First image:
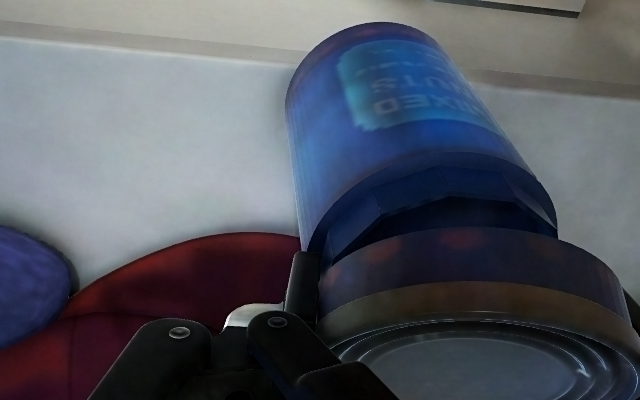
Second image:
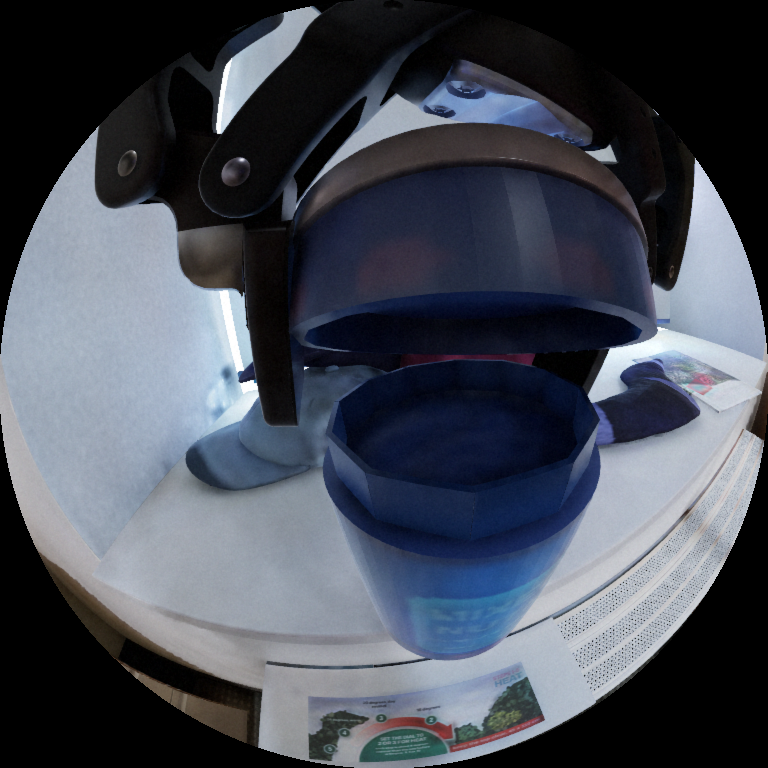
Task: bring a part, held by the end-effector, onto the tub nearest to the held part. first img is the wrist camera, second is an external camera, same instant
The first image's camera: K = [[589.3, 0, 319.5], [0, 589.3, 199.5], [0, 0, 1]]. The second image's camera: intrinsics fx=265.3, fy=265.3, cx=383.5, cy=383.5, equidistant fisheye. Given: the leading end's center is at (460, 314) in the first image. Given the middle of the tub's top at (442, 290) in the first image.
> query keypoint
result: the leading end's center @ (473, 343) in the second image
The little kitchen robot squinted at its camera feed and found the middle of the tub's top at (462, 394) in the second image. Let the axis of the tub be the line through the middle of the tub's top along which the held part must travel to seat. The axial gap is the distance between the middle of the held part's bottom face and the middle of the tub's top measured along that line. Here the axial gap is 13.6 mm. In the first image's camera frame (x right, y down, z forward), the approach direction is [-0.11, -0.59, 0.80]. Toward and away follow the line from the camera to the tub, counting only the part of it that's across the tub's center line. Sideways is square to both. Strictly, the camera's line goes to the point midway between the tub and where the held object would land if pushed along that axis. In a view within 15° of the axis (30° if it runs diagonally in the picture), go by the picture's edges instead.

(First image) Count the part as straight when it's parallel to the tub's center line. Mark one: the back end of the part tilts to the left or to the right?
left
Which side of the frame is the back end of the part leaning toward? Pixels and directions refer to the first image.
Left
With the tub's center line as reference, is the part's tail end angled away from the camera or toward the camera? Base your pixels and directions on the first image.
Away
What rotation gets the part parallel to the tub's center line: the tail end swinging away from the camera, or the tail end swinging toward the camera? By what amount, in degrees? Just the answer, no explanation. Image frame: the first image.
Toward, 10°
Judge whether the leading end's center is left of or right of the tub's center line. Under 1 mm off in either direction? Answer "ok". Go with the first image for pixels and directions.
Right
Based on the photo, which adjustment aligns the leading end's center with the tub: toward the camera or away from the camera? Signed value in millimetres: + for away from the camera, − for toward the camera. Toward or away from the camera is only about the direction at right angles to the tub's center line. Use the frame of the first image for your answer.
+5.0
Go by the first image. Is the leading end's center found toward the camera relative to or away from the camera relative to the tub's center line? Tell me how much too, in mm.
Toward, 5.0 mm
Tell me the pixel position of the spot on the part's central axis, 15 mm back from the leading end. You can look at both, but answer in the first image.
(464, 373)
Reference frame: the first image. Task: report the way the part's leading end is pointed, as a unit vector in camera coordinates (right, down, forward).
[0.09, -0.78, 0.62]
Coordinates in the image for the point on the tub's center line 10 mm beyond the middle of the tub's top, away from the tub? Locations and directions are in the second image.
(461, 355)
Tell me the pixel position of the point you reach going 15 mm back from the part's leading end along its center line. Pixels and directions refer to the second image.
(469, 276)
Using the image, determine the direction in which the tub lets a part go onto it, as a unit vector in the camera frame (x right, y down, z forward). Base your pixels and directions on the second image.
[0.14, 0.93, 0.33]
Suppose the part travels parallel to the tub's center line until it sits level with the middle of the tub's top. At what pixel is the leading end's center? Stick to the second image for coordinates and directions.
(474, 402)
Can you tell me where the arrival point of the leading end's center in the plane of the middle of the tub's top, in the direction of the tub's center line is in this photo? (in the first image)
(444, 276)
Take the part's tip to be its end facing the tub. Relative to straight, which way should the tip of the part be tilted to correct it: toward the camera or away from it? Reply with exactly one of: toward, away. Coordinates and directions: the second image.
away
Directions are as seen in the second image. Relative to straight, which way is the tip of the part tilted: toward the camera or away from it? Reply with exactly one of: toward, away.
toward
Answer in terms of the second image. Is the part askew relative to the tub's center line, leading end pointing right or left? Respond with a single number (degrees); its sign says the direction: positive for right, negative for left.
-2
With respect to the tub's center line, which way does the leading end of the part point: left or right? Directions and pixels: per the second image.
Left
